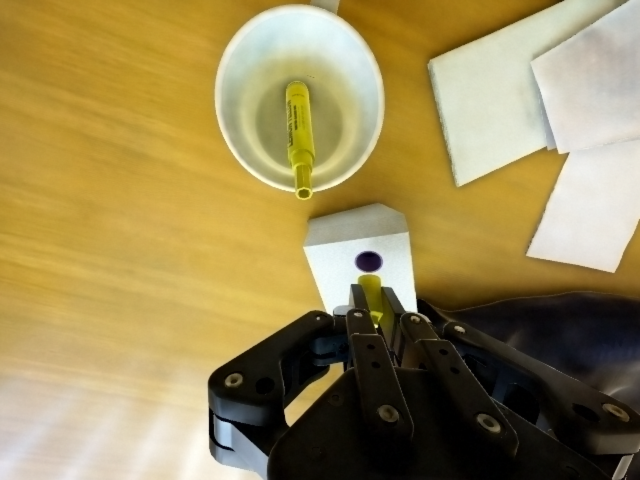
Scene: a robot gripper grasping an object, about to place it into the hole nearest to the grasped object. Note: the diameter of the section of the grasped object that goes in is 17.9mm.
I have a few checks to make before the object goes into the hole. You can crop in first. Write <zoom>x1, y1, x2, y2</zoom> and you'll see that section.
<zoom>310, 230, 410, 330</zoom>
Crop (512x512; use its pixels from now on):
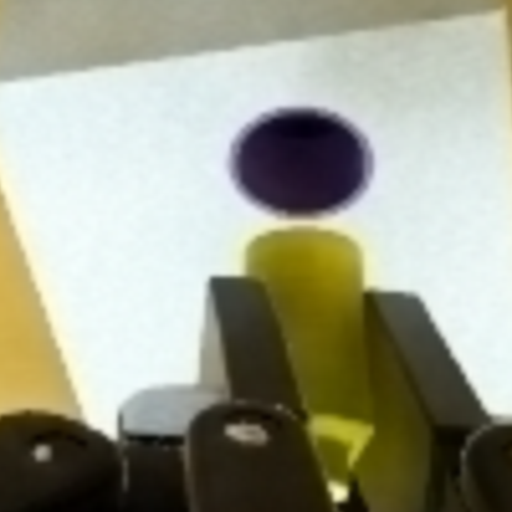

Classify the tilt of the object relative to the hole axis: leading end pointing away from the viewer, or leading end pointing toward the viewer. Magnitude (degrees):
21° toward

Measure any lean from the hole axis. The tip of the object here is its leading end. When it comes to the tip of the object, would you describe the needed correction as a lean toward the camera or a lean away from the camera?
Away

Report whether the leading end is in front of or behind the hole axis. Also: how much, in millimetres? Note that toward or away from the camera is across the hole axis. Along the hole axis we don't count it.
1.7 mm in front

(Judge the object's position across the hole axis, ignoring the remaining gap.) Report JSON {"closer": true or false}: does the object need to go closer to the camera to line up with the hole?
{"closer": false}
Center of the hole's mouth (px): (300, 165)
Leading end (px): (302, 254)
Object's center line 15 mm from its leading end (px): (305, 360)
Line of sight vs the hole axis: 38°
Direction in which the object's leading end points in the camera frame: [0.08, -0.80, 0.59]
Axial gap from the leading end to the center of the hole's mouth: 21.8 mm
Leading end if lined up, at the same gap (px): (300, 264)
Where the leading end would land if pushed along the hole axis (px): (301, 155)
